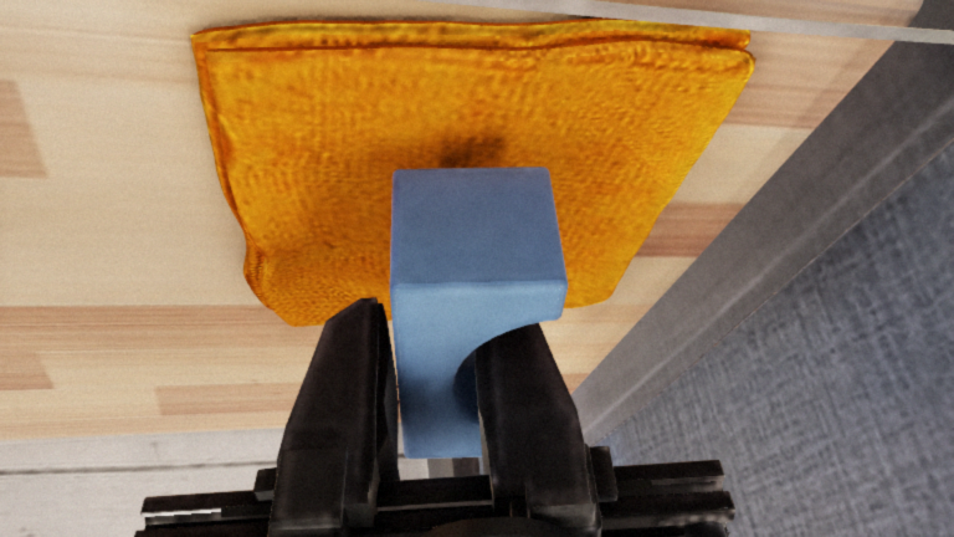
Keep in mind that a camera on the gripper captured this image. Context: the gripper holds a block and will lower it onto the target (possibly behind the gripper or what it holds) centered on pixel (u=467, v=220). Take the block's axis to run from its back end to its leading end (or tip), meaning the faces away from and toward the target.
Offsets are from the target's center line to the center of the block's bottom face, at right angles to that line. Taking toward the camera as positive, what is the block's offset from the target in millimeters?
8.5 mm

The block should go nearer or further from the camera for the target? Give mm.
Further, 8.5 mm.

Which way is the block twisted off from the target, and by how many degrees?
Counterclockwise, 4°

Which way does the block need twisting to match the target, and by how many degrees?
Clockwise, 4°

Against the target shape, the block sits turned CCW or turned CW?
CCW

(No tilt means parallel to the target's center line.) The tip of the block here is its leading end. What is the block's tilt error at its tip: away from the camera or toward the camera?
The tip is off by 12° away from the camera.

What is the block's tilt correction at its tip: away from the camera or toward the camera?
The tip needs 12° toward the camera.

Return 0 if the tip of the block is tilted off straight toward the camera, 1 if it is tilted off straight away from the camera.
1

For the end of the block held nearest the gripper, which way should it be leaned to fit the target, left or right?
right

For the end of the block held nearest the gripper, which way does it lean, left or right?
left

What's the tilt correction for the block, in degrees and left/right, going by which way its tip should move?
4° left

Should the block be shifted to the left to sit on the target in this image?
No
